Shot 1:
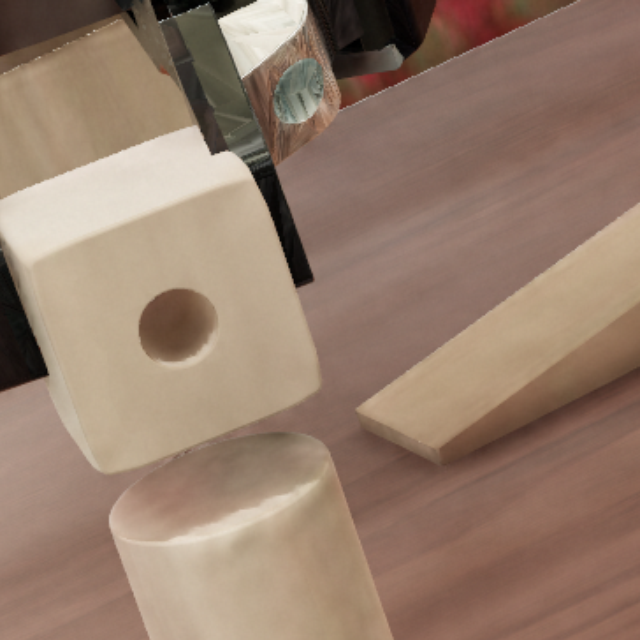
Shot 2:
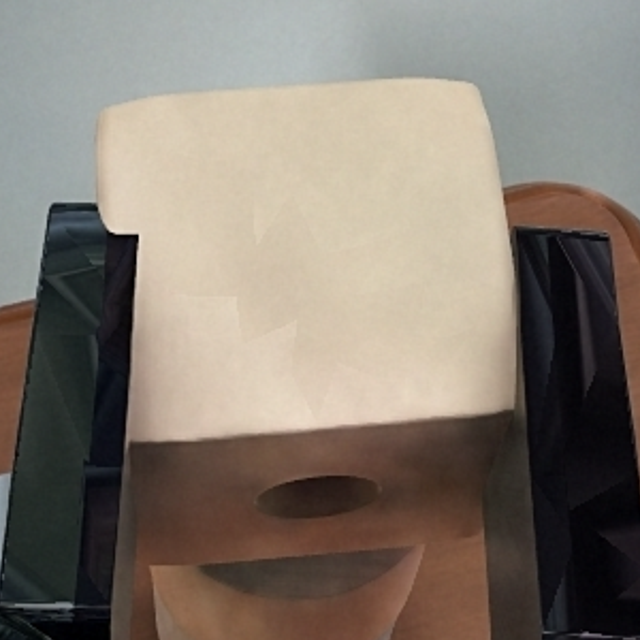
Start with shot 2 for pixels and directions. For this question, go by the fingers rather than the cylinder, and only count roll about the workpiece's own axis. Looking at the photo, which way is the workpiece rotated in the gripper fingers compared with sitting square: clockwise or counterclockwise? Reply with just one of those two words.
counterclockwise

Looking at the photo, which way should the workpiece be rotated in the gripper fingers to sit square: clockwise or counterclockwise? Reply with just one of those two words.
clockwise

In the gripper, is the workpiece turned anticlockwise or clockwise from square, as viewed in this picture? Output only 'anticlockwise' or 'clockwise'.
anticlockwise
